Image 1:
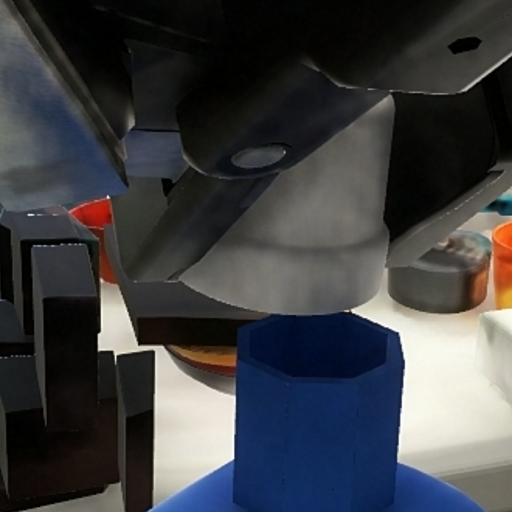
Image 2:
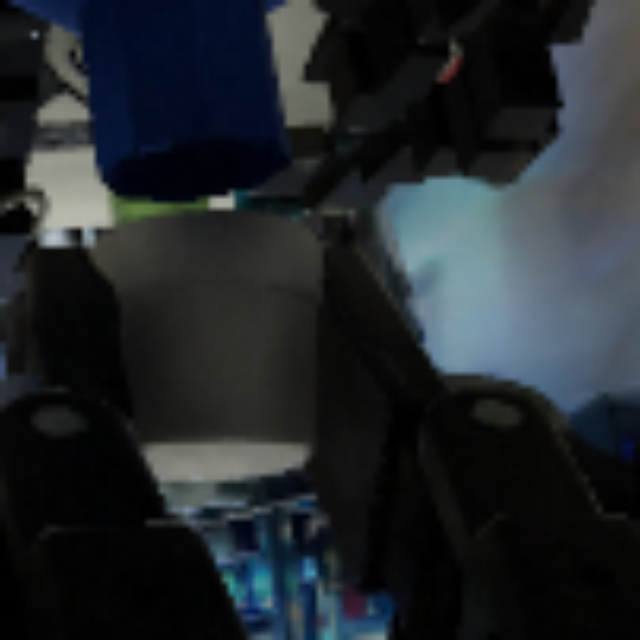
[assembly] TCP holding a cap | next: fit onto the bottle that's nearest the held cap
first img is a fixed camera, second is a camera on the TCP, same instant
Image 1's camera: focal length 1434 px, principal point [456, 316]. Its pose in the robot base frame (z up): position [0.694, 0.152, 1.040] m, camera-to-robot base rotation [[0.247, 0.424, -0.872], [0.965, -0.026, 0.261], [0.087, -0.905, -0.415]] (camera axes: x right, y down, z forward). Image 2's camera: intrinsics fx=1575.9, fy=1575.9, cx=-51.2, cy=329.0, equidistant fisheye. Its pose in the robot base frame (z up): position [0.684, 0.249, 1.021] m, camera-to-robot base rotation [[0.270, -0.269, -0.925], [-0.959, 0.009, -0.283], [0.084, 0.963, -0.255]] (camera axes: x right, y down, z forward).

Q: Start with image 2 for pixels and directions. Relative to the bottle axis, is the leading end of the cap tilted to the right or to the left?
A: right
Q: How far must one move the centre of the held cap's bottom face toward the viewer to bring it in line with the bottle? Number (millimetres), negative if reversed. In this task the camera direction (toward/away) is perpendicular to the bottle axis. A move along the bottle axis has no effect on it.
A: 10.2
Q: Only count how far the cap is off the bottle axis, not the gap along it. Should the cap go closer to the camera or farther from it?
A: Closer
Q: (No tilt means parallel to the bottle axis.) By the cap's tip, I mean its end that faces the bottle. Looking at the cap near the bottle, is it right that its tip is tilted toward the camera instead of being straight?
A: No
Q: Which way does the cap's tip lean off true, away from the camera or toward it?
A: Away
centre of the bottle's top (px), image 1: [320, 345]
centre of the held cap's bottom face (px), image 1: [274, 269]
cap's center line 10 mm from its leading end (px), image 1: [285, 189]
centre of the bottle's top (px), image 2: [196, 170]
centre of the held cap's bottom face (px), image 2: [202, 251]
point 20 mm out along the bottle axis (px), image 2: [222, 361]
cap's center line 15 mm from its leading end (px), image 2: [209, 387]
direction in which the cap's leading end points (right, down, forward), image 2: [0.00, -0.96, 0.30]
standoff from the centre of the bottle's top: 5.5 mm
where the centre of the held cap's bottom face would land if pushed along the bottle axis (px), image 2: [196, 202]
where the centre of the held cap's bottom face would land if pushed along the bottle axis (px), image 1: [272, 311]
